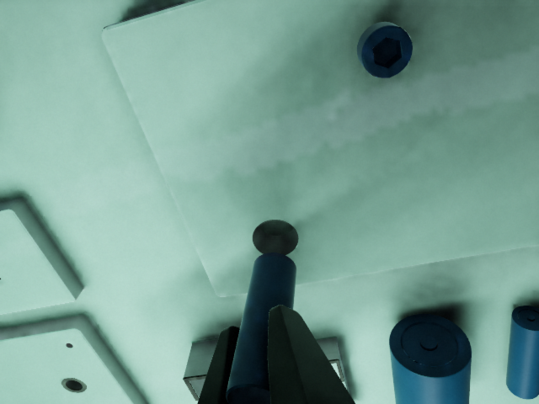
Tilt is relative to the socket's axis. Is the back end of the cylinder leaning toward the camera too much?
No

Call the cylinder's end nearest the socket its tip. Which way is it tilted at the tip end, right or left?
right

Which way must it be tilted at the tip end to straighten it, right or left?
left

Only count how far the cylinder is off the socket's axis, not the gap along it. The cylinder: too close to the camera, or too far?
Too far

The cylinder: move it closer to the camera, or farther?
Closer

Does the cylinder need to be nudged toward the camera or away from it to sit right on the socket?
Toward it
